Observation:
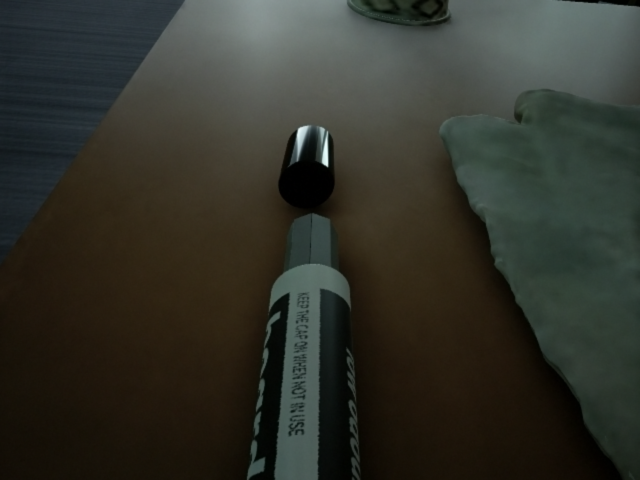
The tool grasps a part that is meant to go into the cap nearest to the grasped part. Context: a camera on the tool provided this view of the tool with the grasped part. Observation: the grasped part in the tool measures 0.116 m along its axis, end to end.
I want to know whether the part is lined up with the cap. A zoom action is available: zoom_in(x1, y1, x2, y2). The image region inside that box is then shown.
zoom_in(200, 90, 450, 340)
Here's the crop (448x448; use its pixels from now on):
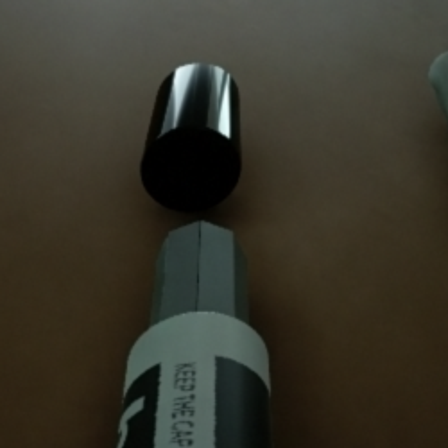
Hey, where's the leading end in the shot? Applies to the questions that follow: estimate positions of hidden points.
[201, 258]
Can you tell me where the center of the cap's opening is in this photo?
[190, 171]
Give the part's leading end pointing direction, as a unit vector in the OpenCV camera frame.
[0.01, -0.57, 0.82]
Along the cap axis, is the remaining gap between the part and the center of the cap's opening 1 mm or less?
no
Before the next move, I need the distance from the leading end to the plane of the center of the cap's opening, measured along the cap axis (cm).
2.10 cm
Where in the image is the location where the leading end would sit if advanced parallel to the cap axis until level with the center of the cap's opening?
[207, 181]
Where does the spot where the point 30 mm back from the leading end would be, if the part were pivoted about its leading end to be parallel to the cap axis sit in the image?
[190, 407]
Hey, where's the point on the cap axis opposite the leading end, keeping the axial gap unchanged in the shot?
[182, 247]
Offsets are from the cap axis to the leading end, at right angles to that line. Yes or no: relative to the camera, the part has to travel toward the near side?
Yes
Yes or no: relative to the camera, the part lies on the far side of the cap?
Yes
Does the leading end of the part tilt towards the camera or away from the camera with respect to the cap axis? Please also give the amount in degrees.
away, 5°
